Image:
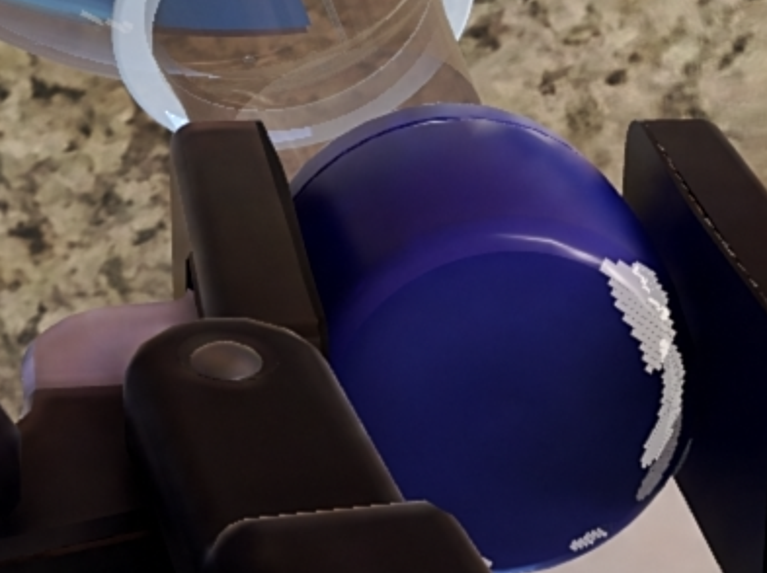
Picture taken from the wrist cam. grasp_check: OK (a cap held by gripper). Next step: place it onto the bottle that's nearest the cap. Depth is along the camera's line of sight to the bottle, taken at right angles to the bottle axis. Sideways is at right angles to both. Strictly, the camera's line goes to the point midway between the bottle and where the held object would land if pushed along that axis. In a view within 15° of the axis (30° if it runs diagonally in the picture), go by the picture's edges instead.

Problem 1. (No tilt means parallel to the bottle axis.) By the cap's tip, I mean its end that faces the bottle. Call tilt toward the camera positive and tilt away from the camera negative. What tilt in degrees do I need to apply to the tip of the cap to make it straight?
+21.8°
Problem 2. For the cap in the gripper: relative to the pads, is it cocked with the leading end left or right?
Left
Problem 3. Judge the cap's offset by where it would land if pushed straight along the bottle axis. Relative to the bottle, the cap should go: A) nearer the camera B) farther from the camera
A
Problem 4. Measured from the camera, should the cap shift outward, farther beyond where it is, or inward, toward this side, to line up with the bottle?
Inward
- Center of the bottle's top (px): (350, 154)
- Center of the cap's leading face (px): (437, 272)
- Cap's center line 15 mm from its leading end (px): (481, 365)
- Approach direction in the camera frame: [-0.16, -0.58, 0.80]
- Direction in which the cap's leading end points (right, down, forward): [-0.03, -0.26, 0.96]
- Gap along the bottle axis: 11.9 mm
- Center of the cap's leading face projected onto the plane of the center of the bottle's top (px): (393, 167)
